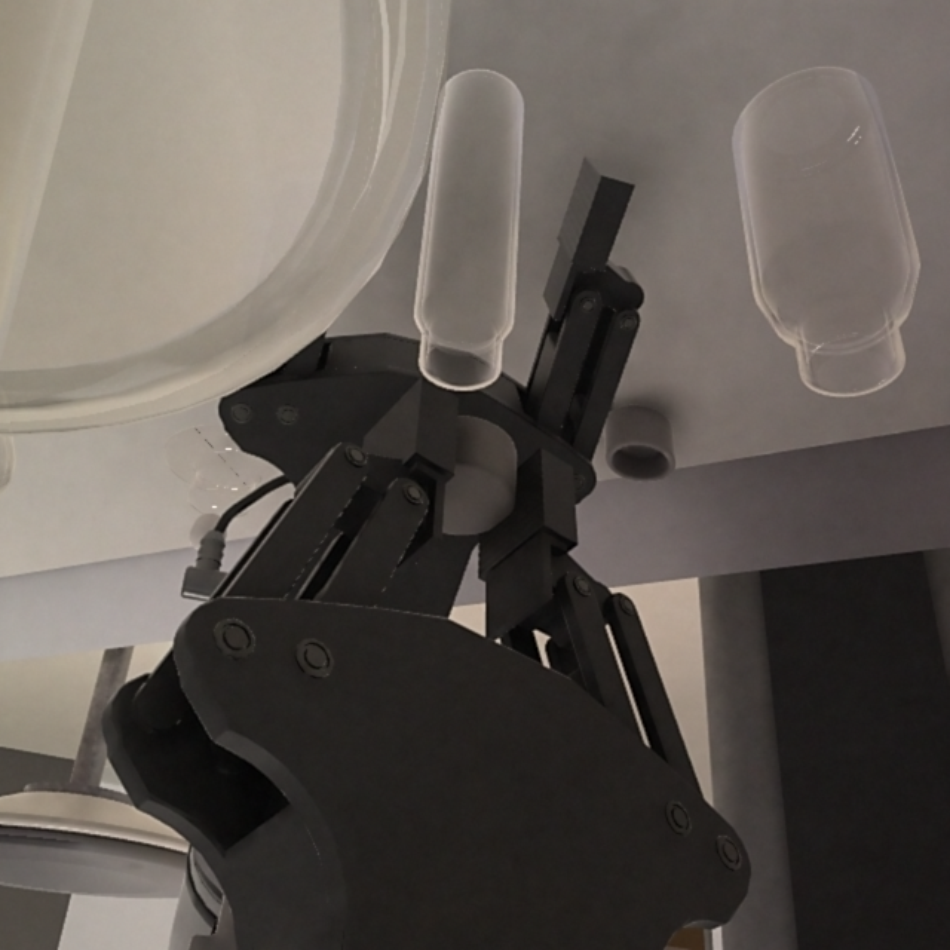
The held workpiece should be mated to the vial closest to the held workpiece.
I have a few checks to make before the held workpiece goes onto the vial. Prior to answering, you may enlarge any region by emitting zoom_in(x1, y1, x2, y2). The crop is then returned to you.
zoom_in(340, 270, 610, 540)
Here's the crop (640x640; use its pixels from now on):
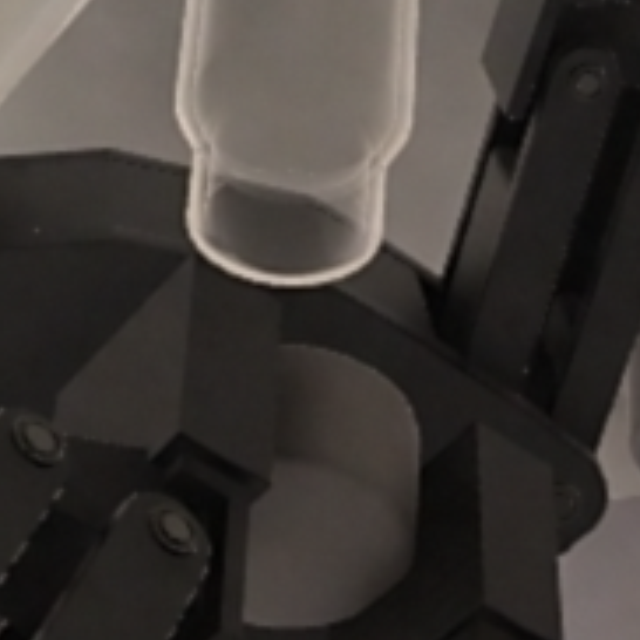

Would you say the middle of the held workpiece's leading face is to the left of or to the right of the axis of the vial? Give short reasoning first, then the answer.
Leading end at (289, 432), vial at (282, 240)
Gap along the axis ≈ 18.1 mm
Pushed straight on, it lands at (303, 248)
Its miss has a component of 21.1 px right
Scale that way ≈ 12.11 px/mm
Offset = 21.1 / 12.11 = 1.7 mm
Answer: Right

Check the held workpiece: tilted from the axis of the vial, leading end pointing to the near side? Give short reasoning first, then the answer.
If it were straight, the held workpiece would be seen about 58° from end-on
It's seen about 46° from end-on
Its back end leans 58 - 46 = 12° to the near side, so its leading end points to the far side
Answer: No

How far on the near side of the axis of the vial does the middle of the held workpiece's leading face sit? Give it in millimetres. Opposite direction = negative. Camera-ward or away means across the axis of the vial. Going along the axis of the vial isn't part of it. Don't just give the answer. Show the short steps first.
Leading end at (289, 432), vial at (282, 240)
Gap along the axis ≈ 18.1 mm
Pushed straight on, it lands at (303, 248)
Its miss has a component of 5.9 px to the far side
Scale that way ≈ 7.32 px/mm
Offset = 5.9 / 7.32 = 0.8 mm
Answer: -0.8
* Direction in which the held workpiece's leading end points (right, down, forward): [0.06, -0.73, 0.68]
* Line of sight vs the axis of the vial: 53°
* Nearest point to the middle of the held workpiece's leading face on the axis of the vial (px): (268, 425)
